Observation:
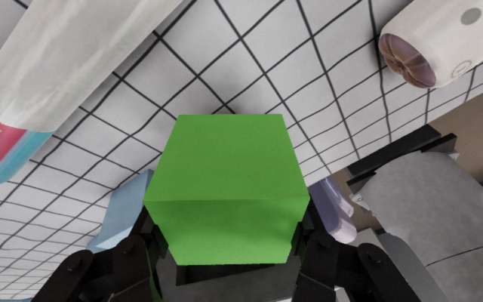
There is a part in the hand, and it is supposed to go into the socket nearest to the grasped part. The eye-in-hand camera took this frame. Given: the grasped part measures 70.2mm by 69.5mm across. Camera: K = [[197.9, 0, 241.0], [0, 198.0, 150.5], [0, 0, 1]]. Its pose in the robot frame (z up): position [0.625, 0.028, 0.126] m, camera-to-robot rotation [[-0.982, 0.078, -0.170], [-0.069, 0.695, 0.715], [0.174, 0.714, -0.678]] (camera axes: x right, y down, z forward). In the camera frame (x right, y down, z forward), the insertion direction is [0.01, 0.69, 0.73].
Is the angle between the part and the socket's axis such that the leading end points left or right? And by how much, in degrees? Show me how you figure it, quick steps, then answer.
Leading end at [232, 216]
50 mm back along its center line: [230, 171]
If it were straight, that would be at [228, 178]
The difference has a component of 2.9 px right
At about 1.66 px/mm, that's 2.9 / 1.66 = 1.7 mm
Its rear end leans asin(1.7 / 50) = 2° that way, so its leading end points left
=> left, 2 degrees

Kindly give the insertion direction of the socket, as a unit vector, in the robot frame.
[-0.08, 1.00, 0.00]

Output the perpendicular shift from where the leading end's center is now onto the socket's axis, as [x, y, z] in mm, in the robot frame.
[10.2, 0.9, -1.7]

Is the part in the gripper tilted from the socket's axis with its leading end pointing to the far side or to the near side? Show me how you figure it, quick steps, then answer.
If it were straight, the part would be seen about 25° from end-on
It's seen about 31° from end-on
Its rear end leans 31 - 25 = 6° to the far side, so its leading end points to the near side
=> near side

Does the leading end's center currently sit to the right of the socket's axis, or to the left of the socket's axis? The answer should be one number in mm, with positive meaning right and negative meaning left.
10.2

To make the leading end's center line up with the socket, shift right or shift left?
left

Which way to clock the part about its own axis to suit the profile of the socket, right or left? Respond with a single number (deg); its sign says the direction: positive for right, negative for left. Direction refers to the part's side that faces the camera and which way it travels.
9

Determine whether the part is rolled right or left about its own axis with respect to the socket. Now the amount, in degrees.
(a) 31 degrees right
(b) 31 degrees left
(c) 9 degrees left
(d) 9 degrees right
c

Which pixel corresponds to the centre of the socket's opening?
[221, 227]

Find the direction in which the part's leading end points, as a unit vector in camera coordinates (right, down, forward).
[0.00, 0.76, 0.65]

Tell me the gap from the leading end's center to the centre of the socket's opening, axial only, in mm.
21.7 mm

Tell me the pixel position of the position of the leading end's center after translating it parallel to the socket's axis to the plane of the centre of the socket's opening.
[233, 227]
